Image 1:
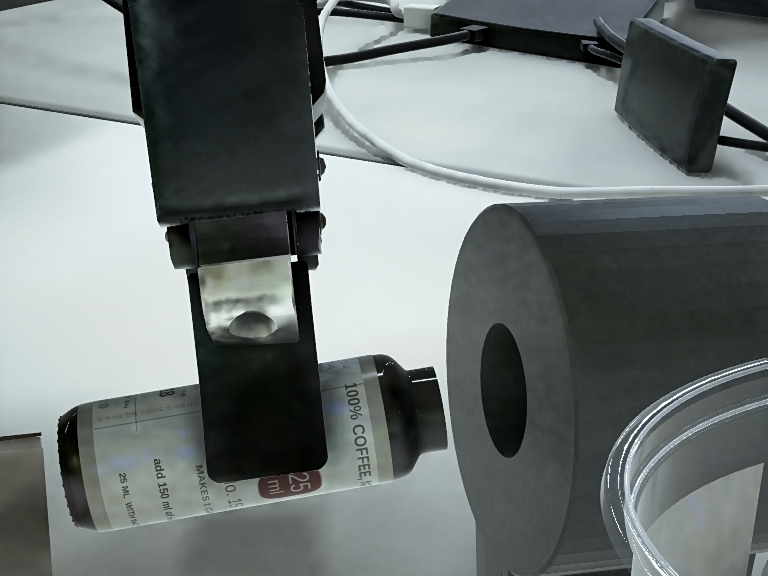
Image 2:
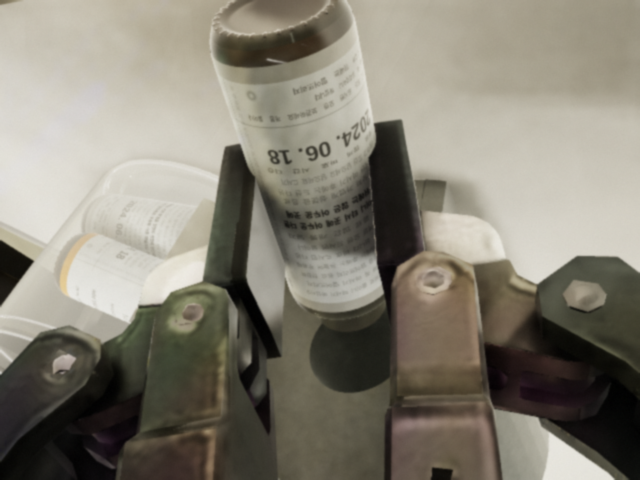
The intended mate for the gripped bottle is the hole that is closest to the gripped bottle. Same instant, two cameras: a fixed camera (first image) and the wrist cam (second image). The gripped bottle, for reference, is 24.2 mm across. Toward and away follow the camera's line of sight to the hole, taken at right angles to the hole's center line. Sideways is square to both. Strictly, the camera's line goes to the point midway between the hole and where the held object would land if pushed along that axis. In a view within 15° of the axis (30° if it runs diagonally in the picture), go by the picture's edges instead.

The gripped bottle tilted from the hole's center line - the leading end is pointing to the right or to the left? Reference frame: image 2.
left
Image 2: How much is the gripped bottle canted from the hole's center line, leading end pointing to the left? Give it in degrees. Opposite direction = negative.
13
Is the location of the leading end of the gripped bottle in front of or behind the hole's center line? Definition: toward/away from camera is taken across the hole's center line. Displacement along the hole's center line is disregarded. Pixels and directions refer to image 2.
behind
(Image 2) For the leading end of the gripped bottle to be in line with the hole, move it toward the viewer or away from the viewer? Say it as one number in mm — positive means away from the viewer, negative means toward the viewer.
-1.1
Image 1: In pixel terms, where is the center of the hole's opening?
(502, 390)
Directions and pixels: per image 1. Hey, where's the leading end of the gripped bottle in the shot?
(439, 407)
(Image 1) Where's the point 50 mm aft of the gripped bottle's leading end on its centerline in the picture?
(176, 453)
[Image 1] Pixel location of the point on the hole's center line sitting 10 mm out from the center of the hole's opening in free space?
(452, 394)
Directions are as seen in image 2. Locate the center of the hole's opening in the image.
(358, 343)
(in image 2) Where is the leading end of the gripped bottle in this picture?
(351, 304)
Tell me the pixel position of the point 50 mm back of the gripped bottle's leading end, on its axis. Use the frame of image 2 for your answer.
(302, 115)
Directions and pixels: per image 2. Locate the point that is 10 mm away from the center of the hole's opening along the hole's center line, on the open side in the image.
(343, 320)
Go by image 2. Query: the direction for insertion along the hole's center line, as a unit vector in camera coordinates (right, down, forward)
[0.39, 0.63, 0.67]
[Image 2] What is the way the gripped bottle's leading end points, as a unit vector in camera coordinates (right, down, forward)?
[0.20, 0.74, 0.65]
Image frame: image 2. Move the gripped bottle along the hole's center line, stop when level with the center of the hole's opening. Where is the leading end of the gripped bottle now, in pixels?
(369, 332)
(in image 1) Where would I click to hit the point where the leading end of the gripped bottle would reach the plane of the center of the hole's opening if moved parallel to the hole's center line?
(498, 403)
